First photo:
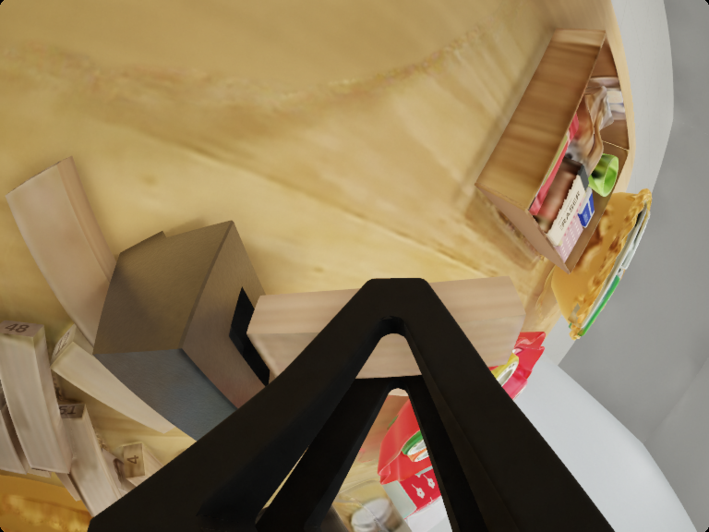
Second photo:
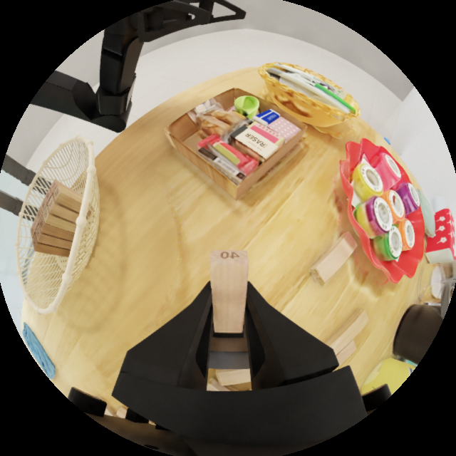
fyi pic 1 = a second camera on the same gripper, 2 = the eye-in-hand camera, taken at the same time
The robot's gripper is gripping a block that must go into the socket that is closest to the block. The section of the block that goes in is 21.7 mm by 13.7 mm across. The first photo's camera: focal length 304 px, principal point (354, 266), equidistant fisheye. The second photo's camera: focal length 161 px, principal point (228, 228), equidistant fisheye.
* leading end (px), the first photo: (266, 338)
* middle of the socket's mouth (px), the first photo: (254, 340)
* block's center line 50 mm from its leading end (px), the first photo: (451, 328)
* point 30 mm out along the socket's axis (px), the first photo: (359, 324)
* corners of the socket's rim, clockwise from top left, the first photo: (241, 285), (273, 342), (268, 390), (228, 336)
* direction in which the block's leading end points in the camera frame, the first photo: [-0.99, 0.09, 0.13]
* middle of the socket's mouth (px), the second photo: (228, 329)
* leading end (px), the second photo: (228, 326)
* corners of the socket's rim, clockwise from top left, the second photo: (213, 322), (243, 322), (245, 337), (211, 337)
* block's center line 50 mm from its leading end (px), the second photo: (229, 278)
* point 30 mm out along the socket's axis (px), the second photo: (228, 301)
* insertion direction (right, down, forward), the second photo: [0.00, 0.98, 0.18]
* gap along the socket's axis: 3.8 mm
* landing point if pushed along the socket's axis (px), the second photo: (228, 329)
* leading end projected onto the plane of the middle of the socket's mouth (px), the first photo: (254, 340)
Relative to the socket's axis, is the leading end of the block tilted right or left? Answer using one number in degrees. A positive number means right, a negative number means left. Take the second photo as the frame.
0
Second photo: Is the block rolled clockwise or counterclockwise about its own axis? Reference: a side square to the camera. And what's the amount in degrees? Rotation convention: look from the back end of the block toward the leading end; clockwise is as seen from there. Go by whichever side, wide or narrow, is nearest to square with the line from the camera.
0 degrees
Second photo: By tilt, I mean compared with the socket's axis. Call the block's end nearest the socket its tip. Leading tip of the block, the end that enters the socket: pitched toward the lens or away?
Away
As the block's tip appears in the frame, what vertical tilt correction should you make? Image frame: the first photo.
Tip tilted down
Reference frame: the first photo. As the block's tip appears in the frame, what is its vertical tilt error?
Tip tilted up
